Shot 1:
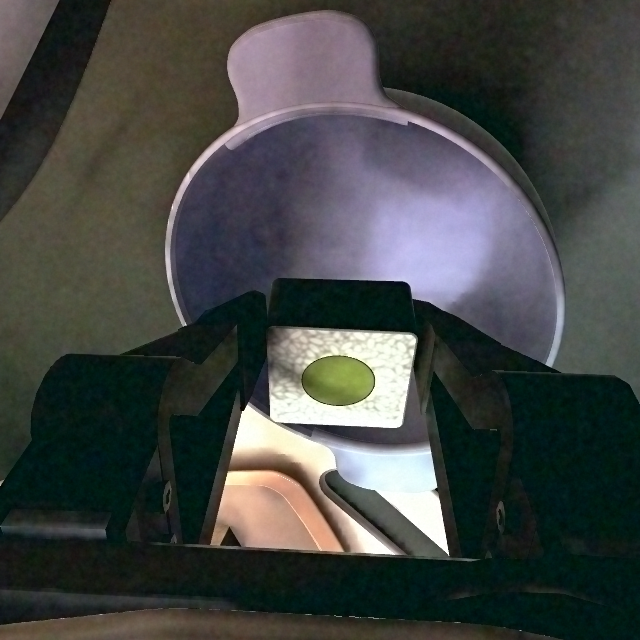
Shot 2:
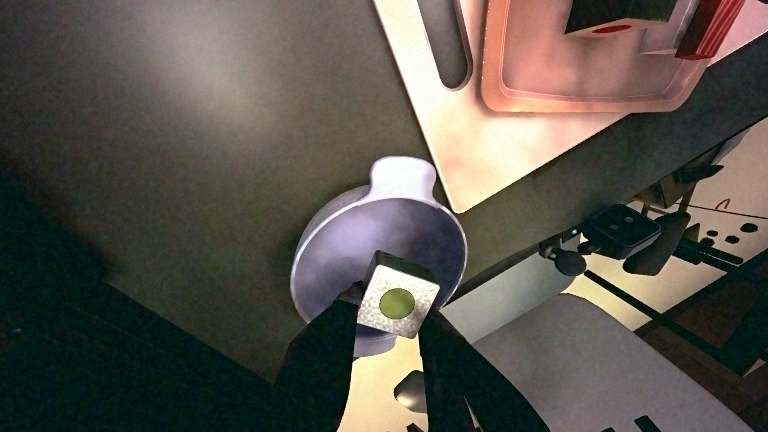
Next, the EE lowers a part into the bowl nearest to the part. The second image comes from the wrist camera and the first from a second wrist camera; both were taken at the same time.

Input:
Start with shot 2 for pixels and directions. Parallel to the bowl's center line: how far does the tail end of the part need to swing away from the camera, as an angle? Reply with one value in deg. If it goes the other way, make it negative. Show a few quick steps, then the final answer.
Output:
If it were straight, the part would be seen about 46° from end-on
It's seen about 31° from end-on
Its tail end leans 46 - 31 = 15° towards the camera, so its leading end points away from the camera
Answer: 15

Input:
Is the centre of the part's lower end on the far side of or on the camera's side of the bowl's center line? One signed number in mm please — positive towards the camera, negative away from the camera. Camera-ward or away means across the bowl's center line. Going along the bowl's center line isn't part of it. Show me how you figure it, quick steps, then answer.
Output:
Shot 2: leading end at (392, 283), bowl at (387, 279)
Shot 1: leading end at (339, 327), bowl at (348, 308)
Let g be the gap along the axis, d the offset away from shot 2's camera, and s the offset to the right in shot 2
s ≈ 2.2 mm
In shot 2 it looks 3.6 mm out along the axis: 0.7 g + 0.72 d - 0.01 s = 3.6
In shot 1 it looks 6.0 mm out along the axis: 0.59 g - 0.41 d + 0.7 s = 6.0
Solving: g = 6.6 mm, d = -1.4 mm
Answer: 1.4

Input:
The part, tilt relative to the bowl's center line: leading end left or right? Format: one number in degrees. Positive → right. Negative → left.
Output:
7

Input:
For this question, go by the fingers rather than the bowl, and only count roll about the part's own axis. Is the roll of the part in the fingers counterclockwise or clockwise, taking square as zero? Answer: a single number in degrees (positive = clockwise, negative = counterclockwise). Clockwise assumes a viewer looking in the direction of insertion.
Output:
1

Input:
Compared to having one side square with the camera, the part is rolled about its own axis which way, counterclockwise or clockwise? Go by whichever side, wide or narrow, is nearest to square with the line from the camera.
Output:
clockwise
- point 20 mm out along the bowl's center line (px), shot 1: (329, 347)
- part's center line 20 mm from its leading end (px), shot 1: (339, 378)
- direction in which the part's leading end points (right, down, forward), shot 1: [0.04, -0.66, 0.75]
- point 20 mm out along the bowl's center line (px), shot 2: (396, 302)
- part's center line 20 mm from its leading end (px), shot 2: (396, 302)
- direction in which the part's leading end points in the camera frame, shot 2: [-0.08, -0.25, 0.97]
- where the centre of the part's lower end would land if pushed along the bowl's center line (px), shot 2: (389, 276)
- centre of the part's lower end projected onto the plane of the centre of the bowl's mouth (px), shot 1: (345, 315)

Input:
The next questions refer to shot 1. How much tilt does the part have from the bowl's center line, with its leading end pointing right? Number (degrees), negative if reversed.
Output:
-16
